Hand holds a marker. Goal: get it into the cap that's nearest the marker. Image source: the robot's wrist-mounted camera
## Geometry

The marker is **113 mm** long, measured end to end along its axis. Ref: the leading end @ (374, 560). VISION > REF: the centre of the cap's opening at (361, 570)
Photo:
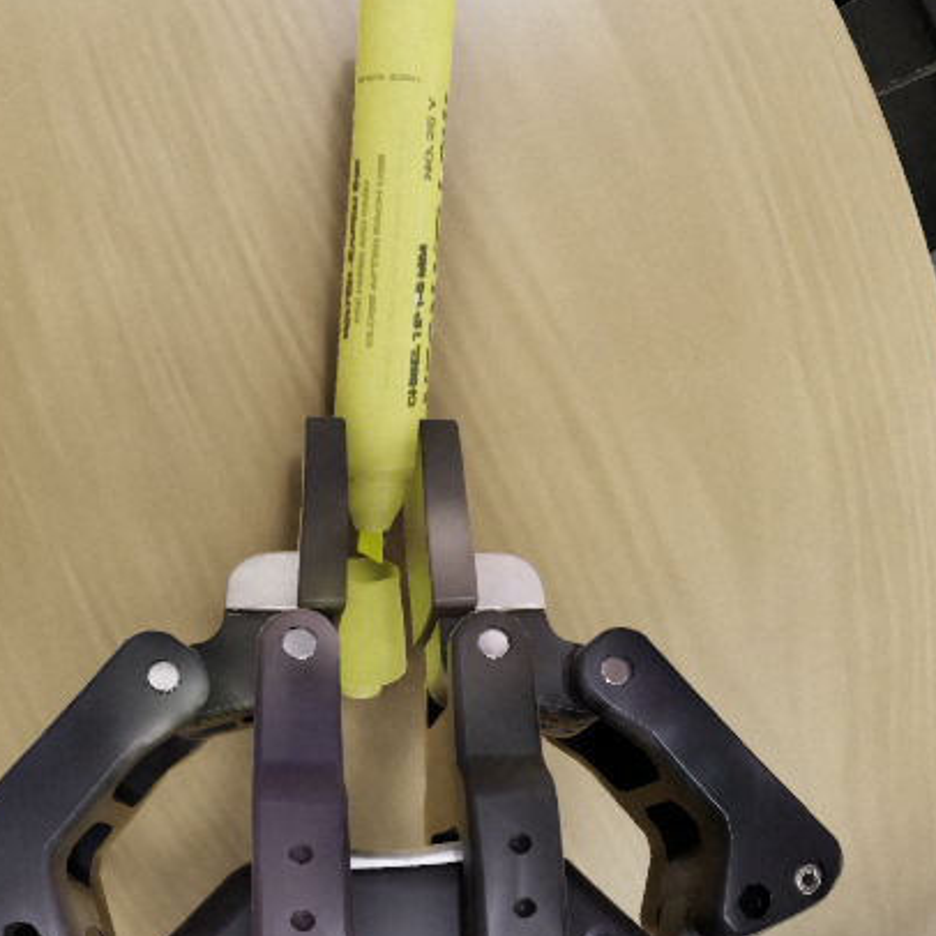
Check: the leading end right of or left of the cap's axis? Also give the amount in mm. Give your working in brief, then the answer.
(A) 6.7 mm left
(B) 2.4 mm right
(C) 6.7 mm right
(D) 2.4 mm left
Leading end at (374, 560), cap at (361, 570)
Gap along the axis ≈ 2.2 mm
Pushed straight in, it lands at (373, 570)
Its miss has a component of 12.0 px right
Scale that way ≈ 5.08 px/mm
Offset = 12.0 / 5.08 = 2.4 mm
Final answer: B
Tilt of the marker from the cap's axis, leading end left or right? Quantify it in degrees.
Left, 3 deg
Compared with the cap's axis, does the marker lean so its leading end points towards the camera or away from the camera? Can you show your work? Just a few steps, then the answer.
If it were straight, the marker would be seen about 70° from end-on
It's seen about 64° from end-on
Its tail end leans 70 - 64 = 6° towards the camera, so its leading end points away from the camera
Final answer: Away
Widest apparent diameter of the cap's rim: 66 px
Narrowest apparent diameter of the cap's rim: 23 px
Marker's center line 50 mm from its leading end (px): (392, 310)
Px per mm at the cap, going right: 5.1
